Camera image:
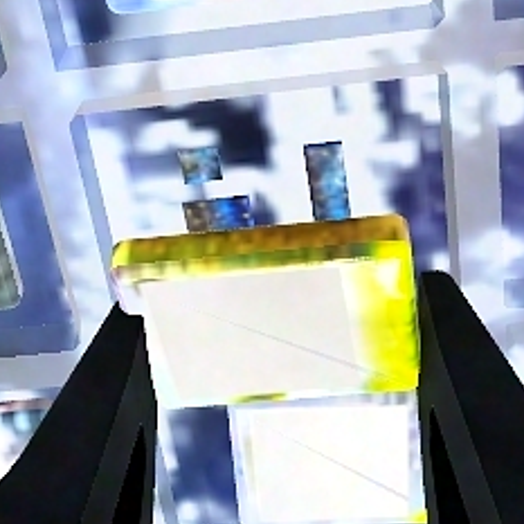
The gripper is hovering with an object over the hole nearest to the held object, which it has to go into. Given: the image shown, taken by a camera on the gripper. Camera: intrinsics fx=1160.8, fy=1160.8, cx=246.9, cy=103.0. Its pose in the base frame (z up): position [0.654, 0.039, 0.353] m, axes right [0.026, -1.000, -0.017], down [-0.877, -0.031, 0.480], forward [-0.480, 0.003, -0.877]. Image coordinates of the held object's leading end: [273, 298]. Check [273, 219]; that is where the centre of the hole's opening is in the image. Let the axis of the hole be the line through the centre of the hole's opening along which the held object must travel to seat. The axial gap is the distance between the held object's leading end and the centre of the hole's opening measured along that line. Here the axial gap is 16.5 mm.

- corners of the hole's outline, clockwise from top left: [65, 115], [448, 72], [463, 313], [121, 346]
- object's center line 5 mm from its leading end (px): [273, 333]
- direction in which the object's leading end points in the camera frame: [0.02, -0.66, 0.75]
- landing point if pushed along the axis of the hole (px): [273, 217]
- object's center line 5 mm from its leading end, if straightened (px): [273, 326]
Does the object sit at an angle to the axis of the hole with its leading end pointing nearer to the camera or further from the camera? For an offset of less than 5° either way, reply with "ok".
nearer
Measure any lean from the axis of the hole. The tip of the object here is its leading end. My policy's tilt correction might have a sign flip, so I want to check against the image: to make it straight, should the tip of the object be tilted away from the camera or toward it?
The tip should be tilted away from the camera.
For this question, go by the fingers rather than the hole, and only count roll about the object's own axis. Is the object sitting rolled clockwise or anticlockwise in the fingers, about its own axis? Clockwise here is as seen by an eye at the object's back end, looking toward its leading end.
anticlockwise
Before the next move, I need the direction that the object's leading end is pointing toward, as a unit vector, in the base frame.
[0.22, 0.00, -0.98]
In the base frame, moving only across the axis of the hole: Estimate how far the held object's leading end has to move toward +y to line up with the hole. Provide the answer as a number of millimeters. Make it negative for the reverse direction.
-0.1
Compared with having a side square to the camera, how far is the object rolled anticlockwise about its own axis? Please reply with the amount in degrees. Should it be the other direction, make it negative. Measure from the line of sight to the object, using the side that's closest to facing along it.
8
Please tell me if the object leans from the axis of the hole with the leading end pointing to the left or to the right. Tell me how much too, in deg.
0°
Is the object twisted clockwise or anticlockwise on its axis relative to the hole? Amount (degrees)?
anticlockwise, 1°
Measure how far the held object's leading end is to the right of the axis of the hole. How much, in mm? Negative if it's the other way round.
-0.1
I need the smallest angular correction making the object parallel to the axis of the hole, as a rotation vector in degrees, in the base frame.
[0, 13, 0]
